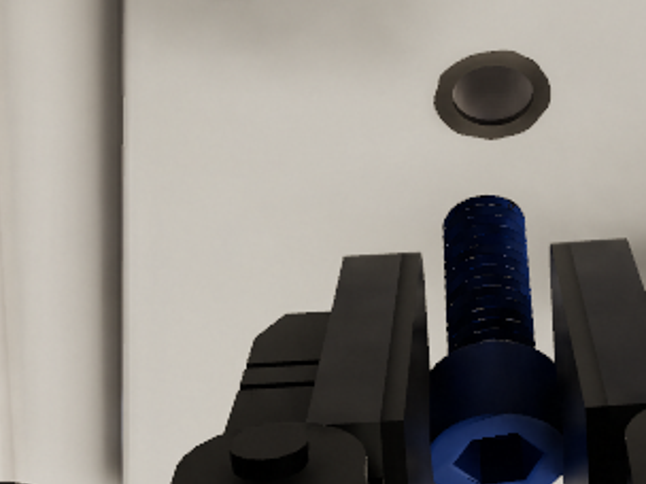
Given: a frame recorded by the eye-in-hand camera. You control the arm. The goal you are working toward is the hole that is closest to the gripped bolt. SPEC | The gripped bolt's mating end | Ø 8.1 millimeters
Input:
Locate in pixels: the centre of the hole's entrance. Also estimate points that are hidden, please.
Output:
[492, 96]
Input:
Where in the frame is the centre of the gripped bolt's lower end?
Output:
[483, 220]
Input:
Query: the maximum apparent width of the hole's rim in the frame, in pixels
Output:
82
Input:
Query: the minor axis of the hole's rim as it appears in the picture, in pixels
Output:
60
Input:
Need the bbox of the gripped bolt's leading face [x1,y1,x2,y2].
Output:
[442, 191, 524, 249]
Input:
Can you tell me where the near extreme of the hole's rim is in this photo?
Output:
[490, 65]
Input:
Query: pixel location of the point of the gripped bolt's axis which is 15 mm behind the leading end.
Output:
[490, 339]
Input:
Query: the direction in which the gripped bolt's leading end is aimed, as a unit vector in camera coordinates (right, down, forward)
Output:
[-0.06, -0.62, 0.78]
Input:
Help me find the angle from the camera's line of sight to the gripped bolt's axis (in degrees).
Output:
46
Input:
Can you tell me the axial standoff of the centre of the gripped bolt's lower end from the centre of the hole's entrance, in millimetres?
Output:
20
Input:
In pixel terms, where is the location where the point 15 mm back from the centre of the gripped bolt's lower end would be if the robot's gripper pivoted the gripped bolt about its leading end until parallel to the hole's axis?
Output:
[491, 339]
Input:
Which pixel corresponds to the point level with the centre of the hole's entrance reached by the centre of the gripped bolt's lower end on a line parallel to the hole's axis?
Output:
[475, 86]
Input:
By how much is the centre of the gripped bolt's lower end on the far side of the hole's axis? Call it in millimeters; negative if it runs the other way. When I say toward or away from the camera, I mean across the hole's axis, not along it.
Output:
-2
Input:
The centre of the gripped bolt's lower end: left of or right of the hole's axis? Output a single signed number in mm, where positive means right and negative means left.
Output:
-2
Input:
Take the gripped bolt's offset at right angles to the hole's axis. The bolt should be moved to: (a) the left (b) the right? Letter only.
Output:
b
